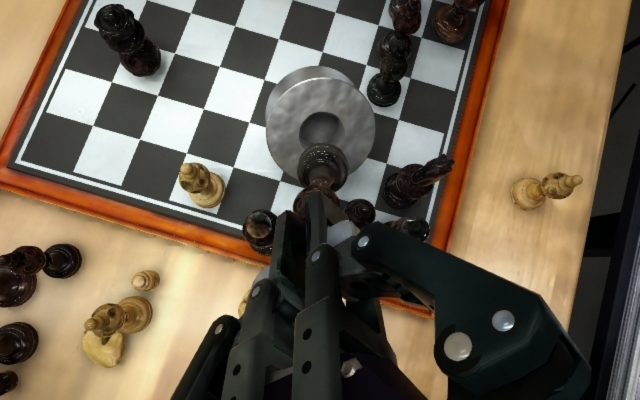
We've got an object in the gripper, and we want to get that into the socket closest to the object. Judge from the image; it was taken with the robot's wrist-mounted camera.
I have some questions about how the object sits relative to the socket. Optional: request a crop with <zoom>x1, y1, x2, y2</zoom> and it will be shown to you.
<zoom>250, 90, 380, 220</zoom>
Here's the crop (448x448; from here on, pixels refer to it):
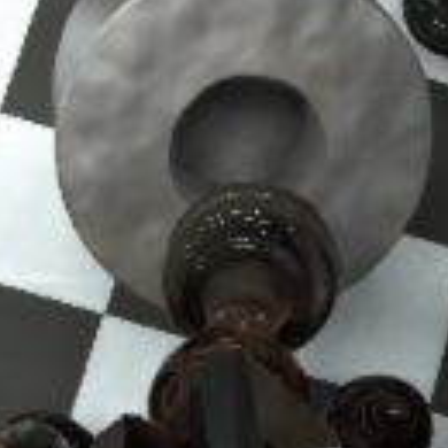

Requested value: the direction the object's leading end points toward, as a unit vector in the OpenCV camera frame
[0.06, -0.51, 0.86]

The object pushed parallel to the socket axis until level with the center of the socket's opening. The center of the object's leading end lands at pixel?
(218, 160)

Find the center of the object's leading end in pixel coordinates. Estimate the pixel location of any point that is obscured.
(252, 262)

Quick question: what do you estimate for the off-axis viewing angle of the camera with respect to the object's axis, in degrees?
26°

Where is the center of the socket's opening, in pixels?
(248, 153)

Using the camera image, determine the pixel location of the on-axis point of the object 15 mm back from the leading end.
(247, 305)

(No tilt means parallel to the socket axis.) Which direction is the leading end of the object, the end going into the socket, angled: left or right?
right

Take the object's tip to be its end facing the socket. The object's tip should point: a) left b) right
a
